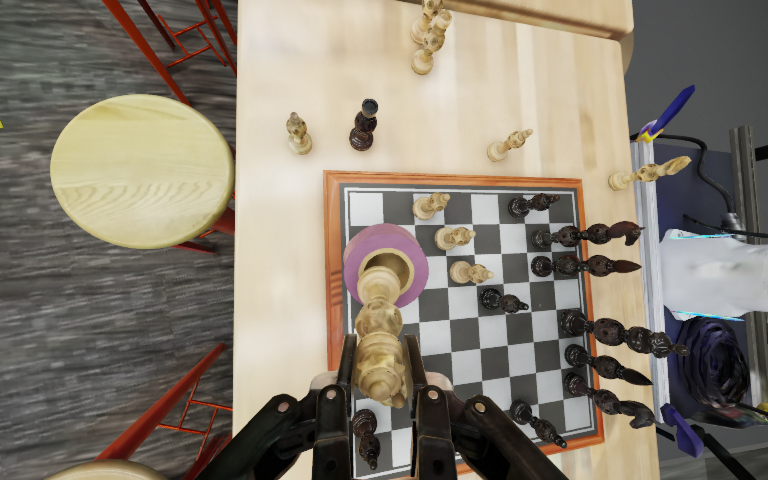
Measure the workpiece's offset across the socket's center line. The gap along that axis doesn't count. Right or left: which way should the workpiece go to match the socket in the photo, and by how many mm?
Right, 7.9 mm

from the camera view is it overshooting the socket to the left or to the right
to the left

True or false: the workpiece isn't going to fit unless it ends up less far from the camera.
True

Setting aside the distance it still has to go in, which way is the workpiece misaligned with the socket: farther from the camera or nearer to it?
Farther
